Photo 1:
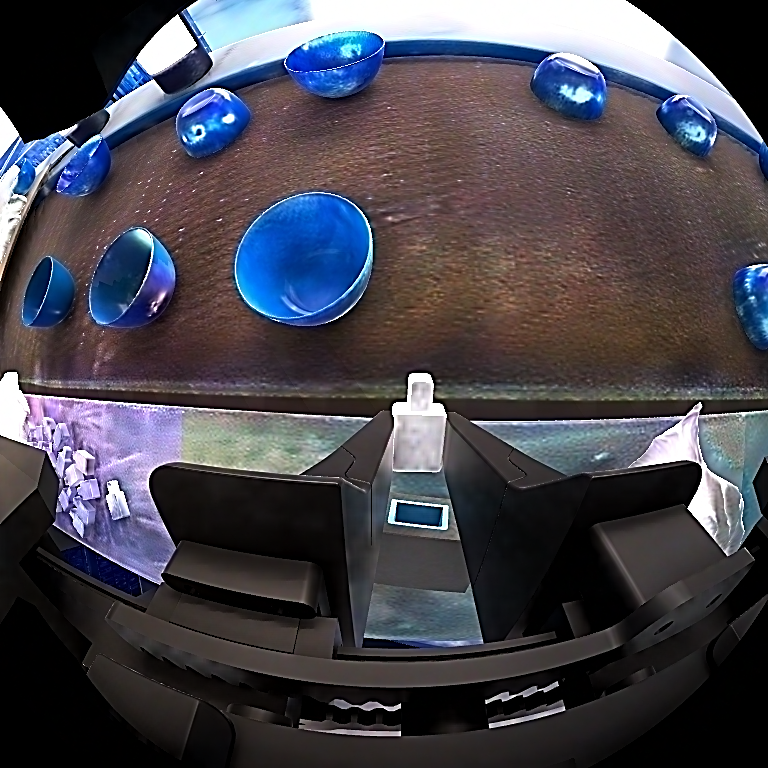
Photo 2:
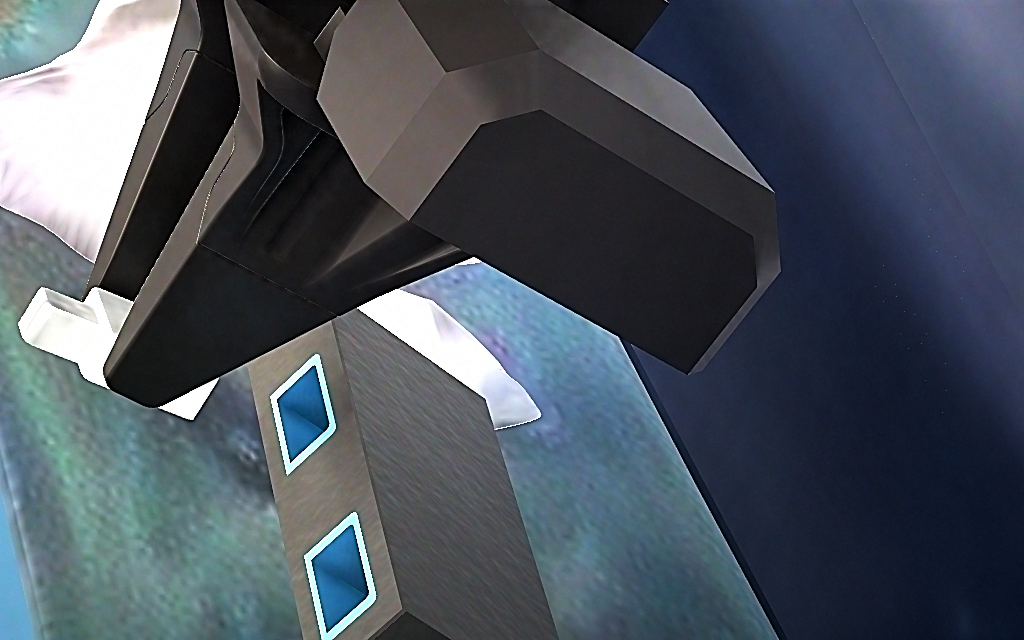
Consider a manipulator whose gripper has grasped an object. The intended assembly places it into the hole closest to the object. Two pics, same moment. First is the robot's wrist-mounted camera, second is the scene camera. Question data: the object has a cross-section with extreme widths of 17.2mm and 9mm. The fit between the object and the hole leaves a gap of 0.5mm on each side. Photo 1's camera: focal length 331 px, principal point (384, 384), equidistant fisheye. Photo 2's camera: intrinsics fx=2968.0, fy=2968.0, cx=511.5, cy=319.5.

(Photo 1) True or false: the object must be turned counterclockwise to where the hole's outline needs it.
False

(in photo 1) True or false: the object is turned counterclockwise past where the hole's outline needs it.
True

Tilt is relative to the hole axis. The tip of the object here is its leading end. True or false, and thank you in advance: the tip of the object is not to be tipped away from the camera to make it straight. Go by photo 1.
False

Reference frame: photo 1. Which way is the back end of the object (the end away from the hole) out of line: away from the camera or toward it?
Away from the camera

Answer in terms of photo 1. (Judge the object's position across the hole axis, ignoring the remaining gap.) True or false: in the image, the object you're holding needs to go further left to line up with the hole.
False

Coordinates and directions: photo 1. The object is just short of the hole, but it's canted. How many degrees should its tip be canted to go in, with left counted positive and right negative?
+2.7°

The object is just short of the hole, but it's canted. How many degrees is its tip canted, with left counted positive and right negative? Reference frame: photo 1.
-2.7°

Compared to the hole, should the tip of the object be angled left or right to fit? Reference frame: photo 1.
Left.

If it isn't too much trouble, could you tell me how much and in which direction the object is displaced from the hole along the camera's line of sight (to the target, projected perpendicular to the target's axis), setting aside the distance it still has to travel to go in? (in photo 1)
3 mm away from the camera

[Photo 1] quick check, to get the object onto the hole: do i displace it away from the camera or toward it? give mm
toward the camera, 3 mm
